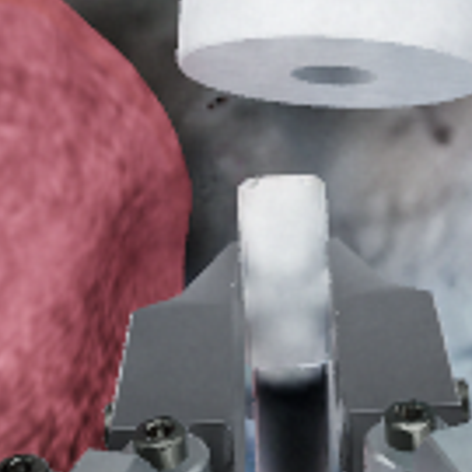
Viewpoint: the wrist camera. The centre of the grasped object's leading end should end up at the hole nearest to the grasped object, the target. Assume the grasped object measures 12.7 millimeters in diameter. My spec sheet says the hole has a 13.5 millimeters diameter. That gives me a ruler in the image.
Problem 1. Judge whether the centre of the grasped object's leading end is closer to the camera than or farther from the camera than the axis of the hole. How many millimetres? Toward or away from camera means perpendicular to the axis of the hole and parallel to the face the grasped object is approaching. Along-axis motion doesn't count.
Can't tell exactly from this view: probably between 11.0 mm closer and 0.0 mm. I'd look again from closer, or from another side.
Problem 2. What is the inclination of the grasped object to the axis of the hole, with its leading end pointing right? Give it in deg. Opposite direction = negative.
-6
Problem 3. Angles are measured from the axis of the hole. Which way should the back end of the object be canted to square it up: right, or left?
It should be canted left.
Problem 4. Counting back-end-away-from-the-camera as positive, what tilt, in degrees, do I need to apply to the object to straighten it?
-8 degrees
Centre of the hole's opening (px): (334, 75)
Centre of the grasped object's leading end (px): (281, 176)
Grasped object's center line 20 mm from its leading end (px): (288, 312)
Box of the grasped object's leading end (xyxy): [238, 173, 324, 178]
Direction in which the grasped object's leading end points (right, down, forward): [-0.05, -1.00, 0.07]
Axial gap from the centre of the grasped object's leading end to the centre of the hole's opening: 16.5 mm
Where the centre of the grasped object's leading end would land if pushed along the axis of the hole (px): (287, 67)
